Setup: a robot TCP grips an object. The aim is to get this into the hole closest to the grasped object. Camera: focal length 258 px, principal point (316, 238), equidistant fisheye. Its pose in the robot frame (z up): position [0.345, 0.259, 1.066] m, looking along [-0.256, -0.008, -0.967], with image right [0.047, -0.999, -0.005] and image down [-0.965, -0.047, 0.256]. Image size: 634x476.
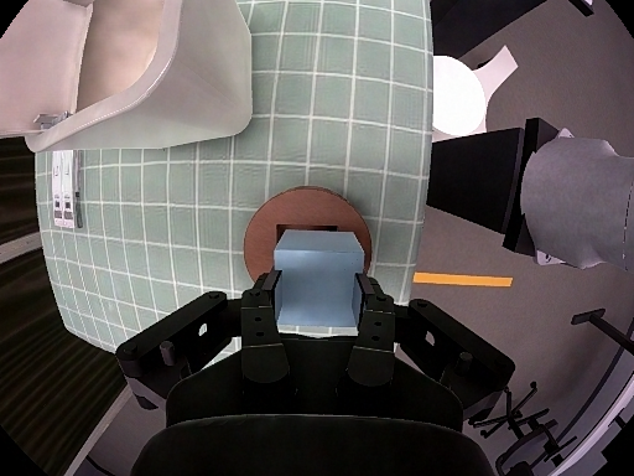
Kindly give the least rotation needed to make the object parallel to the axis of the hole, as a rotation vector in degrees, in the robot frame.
[0, 0, 0]
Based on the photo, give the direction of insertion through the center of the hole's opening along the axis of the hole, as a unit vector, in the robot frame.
[0.00, 0.00, -1.00]
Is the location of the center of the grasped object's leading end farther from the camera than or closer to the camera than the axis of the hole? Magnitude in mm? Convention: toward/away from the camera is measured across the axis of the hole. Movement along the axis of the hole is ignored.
5.8 mm closer
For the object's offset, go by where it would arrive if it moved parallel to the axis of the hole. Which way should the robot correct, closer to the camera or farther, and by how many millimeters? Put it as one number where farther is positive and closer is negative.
+5.8 mm
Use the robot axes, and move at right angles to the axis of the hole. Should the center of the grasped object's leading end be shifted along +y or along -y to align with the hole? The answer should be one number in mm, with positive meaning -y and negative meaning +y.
-9.9
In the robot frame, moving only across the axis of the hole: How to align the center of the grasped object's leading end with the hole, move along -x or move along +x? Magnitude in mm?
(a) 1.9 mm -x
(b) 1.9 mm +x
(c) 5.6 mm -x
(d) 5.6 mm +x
c
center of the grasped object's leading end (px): (318, 262)
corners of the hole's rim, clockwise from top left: (276, 224), (339, 225), (335, 282), (277, 280)
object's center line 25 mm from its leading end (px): (318, 274)
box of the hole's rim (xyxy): [276, 224, 339, 282]
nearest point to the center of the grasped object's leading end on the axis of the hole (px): (305, 268)
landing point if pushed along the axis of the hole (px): (318, 249)
